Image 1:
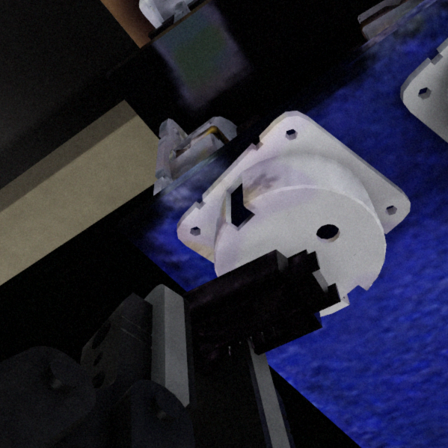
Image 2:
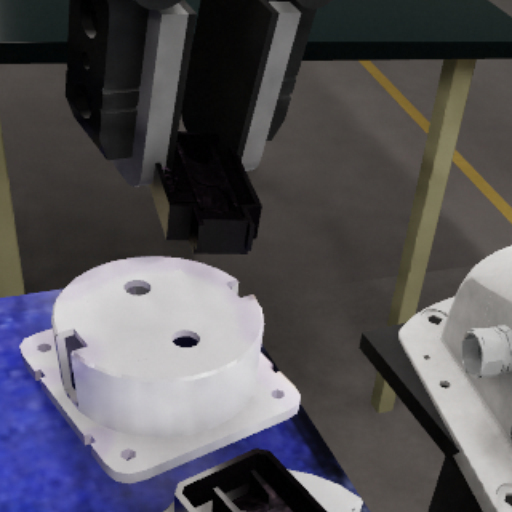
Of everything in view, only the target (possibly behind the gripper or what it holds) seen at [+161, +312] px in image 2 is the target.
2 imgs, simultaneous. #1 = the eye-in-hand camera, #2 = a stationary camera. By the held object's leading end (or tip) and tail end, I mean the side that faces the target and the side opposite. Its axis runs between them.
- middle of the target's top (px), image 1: [299, 258]
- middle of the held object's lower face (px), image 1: [248, 300]
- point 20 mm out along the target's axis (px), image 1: [311, 316]
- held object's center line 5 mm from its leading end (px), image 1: [249, 315]
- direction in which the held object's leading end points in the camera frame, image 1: [0.01, -0.50, 0.86]
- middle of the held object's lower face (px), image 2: [199, 206]
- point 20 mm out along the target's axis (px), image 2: [160, 226]
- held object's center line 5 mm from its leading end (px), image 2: [202, 183]
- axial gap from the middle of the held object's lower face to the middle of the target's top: 0.0180 m
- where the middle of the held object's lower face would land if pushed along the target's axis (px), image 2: [198, 280]
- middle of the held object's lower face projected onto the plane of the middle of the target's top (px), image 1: [244, 249]
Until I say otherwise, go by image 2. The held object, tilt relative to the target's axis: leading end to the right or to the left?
left
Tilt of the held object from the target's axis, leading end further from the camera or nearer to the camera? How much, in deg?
0°
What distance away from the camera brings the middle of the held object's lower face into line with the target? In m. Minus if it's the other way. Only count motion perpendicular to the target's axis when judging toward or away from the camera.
-0.0116
